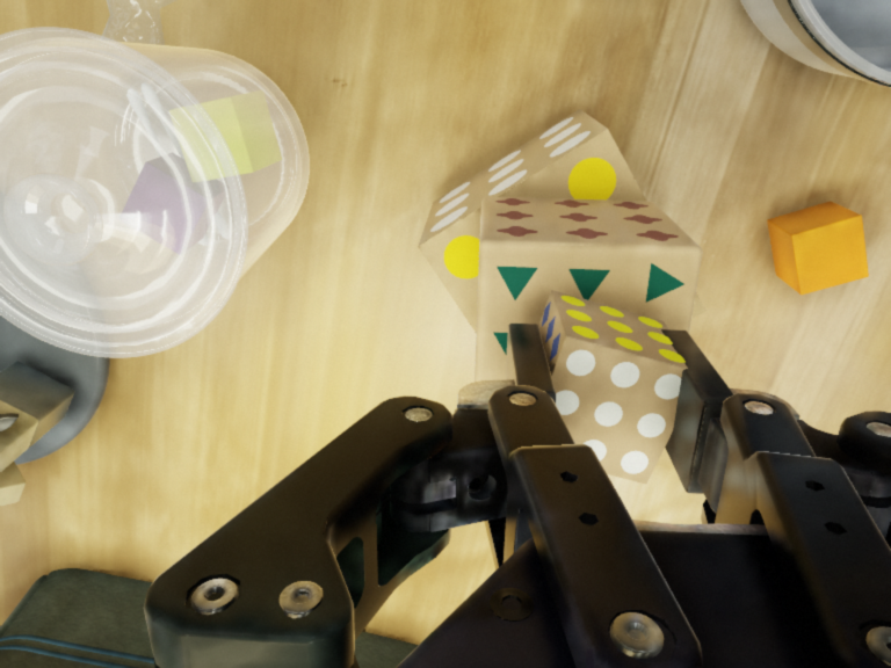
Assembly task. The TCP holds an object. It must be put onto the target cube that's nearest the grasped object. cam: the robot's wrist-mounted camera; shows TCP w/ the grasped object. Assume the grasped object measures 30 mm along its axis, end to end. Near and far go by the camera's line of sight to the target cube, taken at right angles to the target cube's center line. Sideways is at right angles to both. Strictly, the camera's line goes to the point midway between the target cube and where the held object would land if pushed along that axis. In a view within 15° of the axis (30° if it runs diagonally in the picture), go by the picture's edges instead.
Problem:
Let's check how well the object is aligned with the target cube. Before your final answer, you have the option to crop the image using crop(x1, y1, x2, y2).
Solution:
crop(350, 210, 760, 620)
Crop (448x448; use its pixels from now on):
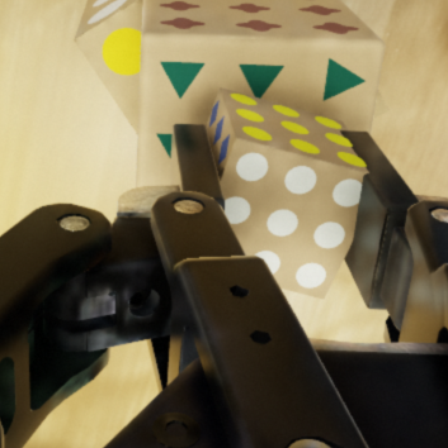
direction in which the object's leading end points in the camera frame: [0.04, -0.38, 0.92]
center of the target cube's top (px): (252, 148)
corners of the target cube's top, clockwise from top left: (142, 33), (388, 41), (352, 252), (134, 242)
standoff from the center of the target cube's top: 1.9 mm
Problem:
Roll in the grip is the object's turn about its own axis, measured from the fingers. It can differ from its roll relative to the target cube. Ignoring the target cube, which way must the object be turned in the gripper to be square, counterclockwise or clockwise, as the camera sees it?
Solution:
It must be turned counterclockwise in the gripper.
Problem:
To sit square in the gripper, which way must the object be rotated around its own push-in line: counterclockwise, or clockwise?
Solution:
It must be rotated counterclockwise, by 14 degrees.
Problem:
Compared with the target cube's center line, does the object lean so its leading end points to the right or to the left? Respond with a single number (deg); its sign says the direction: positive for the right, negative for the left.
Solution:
-1
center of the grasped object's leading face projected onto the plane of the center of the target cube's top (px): (257, 157)
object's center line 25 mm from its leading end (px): (277, 211)
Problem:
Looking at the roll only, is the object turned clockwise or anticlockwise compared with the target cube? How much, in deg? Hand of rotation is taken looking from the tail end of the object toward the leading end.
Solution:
clockwise, 14°
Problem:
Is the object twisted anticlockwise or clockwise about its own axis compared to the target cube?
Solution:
clockwise
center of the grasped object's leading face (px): (258, 160)
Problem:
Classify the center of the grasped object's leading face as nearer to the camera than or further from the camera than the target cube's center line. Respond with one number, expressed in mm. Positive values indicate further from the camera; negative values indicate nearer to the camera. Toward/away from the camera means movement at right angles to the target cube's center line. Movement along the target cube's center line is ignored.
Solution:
+2.5
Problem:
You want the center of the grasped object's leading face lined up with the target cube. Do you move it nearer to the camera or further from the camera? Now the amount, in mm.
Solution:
nearer, 2.5 mm
